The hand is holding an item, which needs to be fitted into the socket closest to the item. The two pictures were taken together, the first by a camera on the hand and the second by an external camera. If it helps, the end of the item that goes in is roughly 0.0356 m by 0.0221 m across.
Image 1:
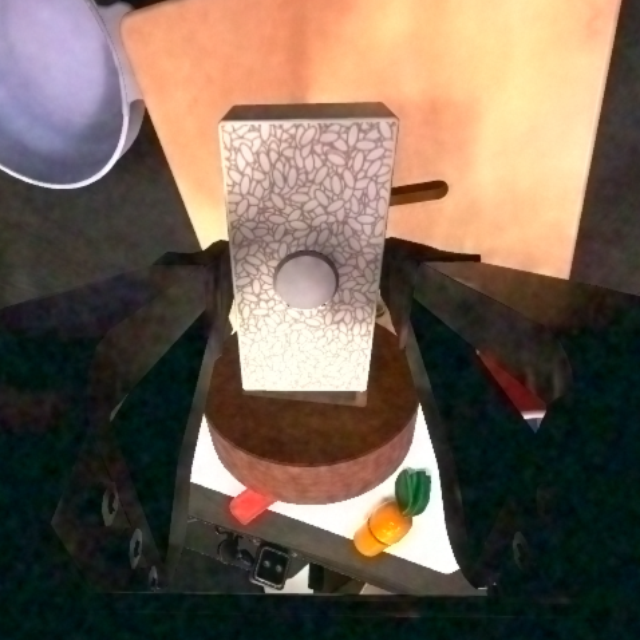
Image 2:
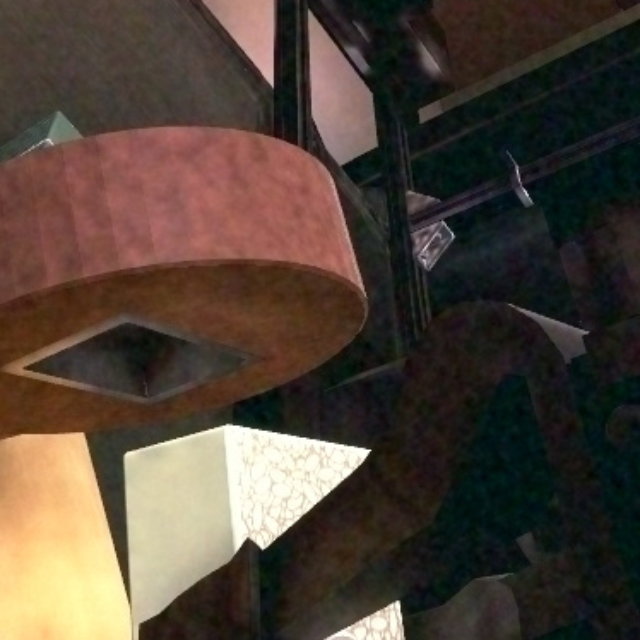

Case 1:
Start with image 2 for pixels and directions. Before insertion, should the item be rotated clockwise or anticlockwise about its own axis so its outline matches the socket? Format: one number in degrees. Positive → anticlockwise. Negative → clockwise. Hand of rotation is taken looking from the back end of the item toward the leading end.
-10
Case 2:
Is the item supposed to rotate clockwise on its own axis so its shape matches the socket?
Yes
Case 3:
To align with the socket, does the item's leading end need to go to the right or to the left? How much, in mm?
15.6 mm left
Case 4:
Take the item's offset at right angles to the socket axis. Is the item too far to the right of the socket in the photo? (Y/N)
Y
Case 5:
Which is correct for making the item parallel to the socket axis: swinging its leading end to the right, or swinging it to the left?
Left
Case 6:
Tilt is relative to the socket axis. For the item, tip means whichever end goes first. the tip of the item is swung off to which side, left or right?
right
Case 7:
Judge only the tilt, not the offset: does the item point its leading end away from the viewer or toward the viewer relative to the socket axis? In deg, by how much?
2° toward
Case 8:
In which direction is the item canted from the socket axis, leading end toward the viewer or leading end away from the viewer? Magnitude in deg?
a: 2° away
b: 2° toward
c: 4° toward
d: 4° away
b
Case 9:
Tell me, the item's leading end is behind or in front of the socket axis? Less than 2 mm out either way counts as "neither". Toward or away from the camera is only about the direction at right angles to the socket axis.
In front
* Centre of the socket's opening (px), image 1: (308, 372)
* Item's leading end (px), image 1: (304, 368)
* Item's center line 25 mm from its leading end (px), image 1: (305, 295)
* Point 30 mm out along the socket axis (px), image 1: (304, 307)
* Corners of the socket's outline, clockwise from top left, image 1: (267, 348), (360, 356), (355, 400), (253, 390)
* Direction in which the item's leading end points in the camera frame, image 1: [0.01, 0.81, 0.58]
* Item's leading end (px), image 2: (252, 451)
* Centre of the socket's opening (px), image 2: (138, 364)
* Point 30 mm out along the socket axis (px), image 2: (169, 535)
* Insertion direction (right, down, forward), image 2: [-0.15, -0.90, 0.40]
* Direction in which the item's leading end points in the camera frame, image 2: [-0.04, -0.93, 0.36]
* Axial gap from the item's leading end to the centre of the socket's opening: 21.9 mm
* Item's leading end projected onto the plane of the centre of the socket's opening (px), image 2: (224, 321)
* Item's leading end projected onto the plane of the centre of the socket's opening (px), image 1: (307, 415)
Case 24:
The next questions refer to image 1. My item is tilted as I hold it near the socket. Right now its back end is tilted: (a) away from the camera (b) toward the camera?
a
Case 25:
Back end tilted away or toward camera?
away
